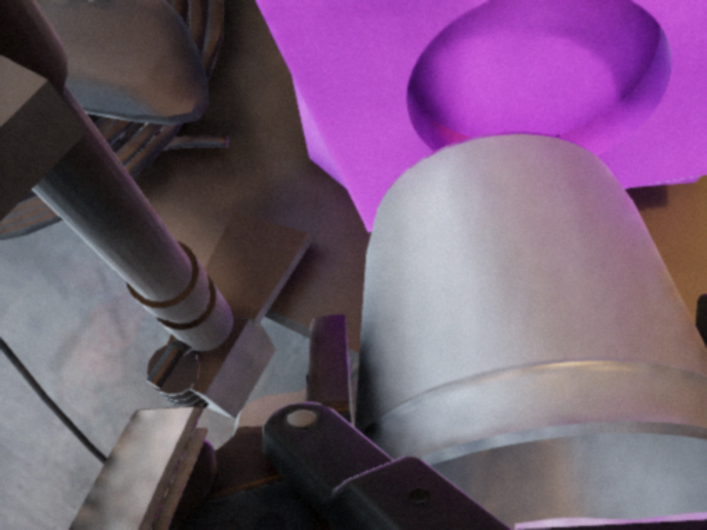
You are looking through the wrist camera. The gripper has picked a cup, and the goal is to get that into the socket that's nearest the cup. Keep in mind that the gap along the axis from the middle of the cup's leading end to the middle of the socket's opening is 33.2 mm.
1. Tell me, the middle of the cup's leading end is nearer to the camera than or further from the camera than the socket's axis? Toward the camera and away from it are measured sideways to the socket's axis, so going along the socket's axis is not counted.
further

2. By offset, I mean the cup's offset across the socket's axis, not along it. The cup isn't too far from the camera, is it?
Yes, it is.

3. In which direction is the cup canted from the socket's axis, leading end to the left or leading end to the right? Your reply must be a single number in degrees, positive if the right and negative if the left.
-3

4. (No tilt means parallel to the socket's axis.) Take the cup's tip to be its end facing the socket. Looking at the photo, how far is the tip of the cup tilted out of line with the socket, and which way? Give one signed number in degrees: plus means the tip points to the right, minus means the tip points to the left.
-3°

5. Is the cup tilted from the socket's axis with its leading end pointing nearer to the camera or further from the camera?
further

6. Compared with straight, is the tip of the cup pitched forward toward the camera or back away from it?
The tip is pitched back away from the camera.

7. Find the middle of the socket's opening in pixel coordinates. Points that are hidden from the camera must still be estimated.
(535, 93)

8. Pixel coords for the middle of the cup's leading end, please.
(493, 214)

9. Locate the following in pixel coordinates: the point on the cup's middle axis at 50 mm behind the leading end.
(530, 405)

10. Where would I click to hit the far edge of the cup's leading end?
(505, 278)

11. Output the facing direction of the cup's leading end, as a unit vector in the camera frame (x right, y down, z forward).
[-0.05, -0.81, 0.58]

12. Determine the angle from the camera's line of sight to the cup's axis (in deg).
52 deg

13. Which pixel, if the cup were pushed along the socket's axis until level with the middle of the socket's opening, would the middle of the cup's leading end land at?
(480, 112)

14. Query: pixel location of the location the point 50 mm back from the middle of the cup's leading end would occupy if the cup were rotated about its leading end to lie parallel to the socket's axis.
(516, 410)
